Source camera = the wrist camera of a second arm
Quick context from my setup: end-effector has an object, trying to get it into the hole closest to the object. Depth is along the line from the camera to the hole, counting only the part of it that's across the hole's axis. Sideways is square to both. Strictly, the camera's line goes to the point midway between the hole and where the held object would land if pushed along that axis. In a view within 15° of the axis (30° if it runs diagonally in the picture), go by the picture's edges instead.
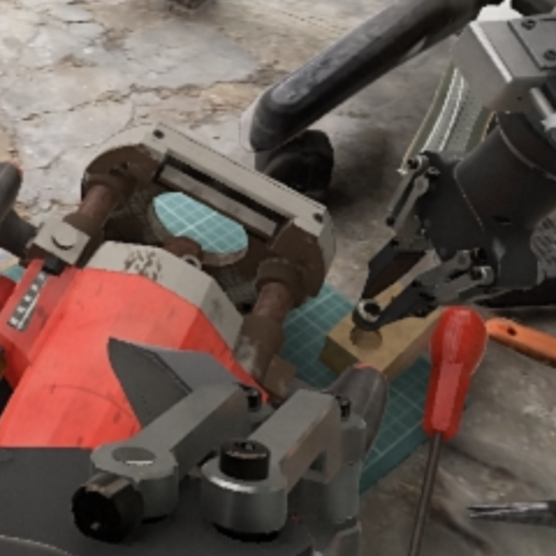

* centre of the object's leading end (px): (366, 319)
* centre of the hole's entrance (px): (366, 337)
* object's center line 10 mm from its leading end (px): (371, 311)
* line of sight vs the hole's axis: 25°
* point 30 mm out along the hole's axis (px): (370, 318)
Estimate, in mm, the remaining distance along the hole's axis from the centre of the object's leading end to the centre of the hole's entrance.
Hard to tell from this far: about 0 to 66 mm. A closer look would help.
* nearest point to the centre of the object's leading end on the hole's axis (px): (370, 317)
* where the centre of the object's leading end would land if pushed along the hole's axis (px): (361, 338)
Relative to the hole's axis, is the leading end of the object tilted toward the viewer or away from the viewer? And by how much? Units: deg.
Hard to tell from this view: probably between 31° toward and 1° away. I'd look again from closer, or from another side.
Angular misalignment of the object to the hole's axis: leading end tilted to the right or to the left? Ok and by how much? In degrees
left, 10°
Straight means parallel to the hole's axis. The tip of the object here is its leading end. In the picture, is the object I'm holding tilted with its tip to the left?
Yes
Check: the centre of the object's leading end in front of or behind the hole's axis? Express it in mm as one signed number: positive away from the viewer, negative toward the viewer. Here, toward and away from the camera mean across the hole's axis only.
-1.9
